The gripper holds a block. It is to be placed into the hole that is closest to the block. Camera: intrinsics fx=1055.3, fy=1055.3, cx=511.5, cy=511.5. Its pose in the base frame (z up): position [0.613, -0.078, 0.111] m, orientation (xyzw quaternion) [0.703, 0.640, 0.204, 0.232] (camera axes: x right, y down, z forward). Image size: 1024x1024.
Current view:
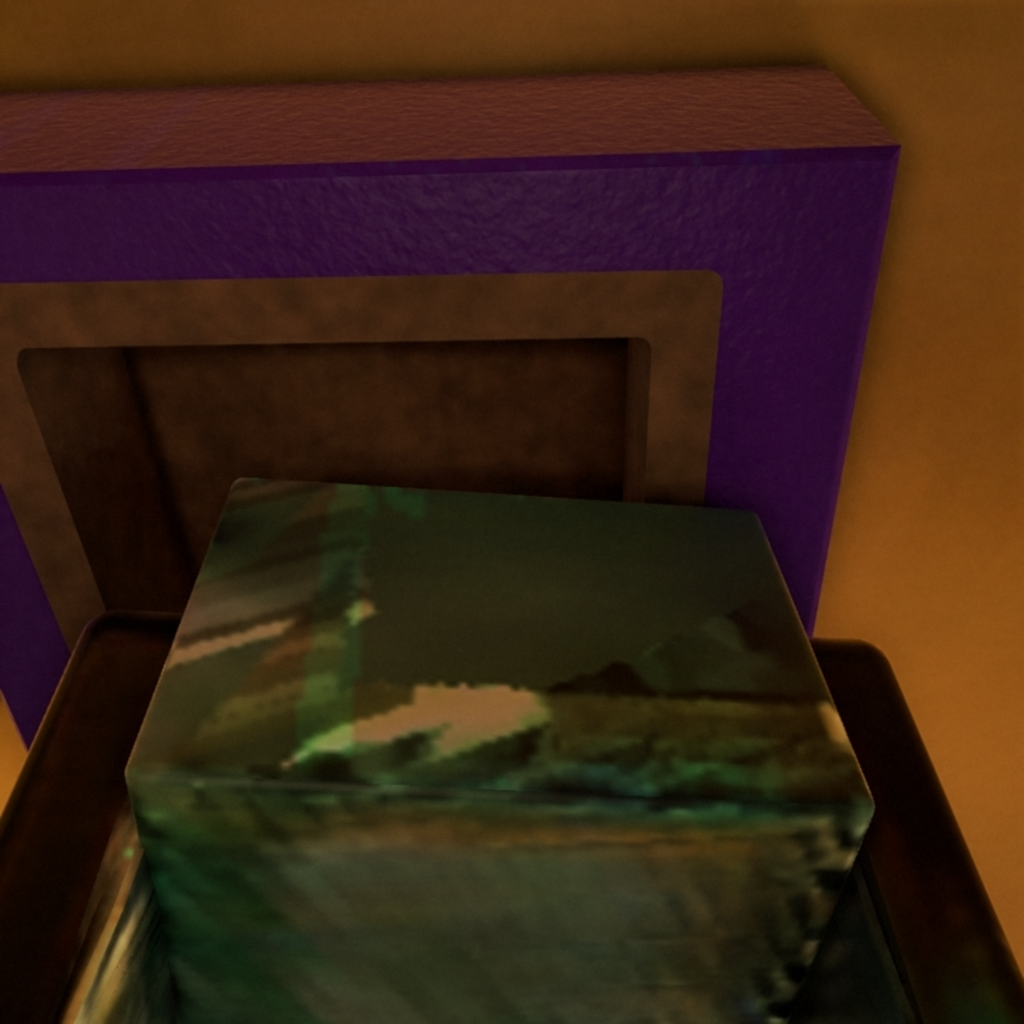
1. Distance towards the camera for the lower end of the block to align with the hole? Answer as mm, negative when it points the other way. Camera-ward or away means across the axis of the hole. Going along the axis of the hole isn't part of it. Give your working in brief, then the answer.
Leading end at (483, 688), hole at (367, 600)
Gap along the axis ≈ 2.9 mm
Pushed straight in, it lands at (484, 664)
Its miss has a component of 51.5 px further from the camera
Scale that way ≈ 8.94 px/mm
Offset = 51.5 / 8.94 = 5.8 mm
Answer: +5.8

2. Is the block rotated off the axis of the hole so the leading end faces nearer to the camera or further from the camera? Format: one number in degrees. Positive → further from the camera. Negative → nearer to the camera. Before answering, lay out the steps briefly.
If it were straight, the block would be seen about 46° from end-on
It's seen about 44° from end-on
Its rear end leans 46 - 44 = 2° nearer to the camera, so its leading end points further from the camera
Answer: +2

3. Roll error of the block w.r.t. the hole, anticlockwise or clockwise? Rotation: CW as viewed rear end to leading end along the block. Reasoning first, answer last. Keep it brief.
Across its leading end, its midline runs from (252, 678) to (709, 699)
Matched to the hole, that would run from (254, 696) to (712, 680)
So it's rolled about 6° clockwise
Answer: Clockwise

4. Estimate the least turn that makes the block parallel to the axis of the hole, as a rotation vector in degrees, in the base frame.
[1, 1, 0]

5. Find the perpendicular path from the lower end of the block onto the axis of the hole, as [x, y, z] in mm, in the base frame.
[-7.9, -8.6, 0.0]

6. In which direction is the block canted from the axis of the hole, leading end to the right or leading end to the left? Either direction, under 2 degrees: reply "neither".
neither

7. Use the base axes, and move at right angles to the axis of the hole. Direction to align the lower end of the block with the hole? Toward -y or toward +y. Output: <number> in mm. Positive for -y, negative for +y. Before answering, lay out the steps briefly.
Move to the right ≈ -10.1 mm, along [0.22, 0.97, 0.00]
Move further from the camera ≈ -5.8 mm, along [0.97, -0.22, 0.00]
y: -10.1 × 0.97 + -5.8 × -0.22 = -8.5 mm
Answer: +8.5
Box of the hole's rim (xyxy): [12, 332, 652, 792]
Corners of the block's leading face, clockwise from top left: (234, 471), (759, 500), (670, 852), (266, 837)
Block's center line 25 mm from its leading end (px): (479, 969)
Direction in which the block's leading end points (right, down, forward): [-0.01, -0.57, 0.82]
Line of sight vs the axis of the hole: 42 degrees
